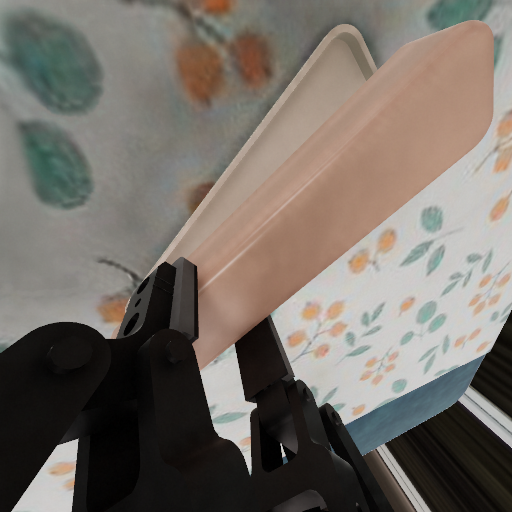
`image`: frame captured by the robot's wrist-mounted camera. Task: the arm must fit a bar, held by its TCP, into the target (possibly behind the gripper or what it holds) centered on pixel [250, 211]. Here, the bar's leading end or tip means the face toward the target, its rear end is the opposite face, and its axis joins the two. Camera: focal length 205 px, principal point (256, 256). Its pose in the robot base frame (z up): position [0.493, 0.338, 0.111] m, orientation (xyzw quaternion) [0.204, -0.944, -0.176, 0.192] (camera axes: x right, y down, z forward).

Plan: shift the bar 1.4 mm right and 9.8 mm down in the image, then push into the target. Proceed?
Not yet. That move goes the wrong way. Tilt the bar's rear end 7 deg up in the image, pivoting on its leading end. Roll it 6 deg counterclockwise, as seen from its rear end. Shift the bar 1.4 mm right and 9.8 mm up in the image. Then push it straight in.

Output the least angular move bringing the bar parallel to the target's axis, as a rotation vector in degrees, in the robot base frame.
[7, 2, 0]

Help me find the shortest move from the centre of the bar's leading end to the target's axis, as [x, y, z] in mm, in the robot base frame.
[3.4, -9.3, 0.0]

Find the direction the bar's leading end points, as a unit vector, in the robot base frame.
[0.03, -0.12, -0.99]

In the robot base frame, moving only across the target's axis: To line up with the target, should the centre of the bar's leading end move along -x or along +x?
+x
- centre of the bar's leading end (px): (261, 242)
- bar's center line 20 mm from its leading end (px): (274, 264)
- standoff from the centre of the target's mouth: 24.4 mm
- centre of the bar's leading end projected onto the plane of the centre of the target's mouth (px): (248, 228)
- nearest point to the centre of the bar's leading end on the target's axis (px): (264, 223)
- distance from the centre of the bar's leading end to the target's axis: 9.9 mm
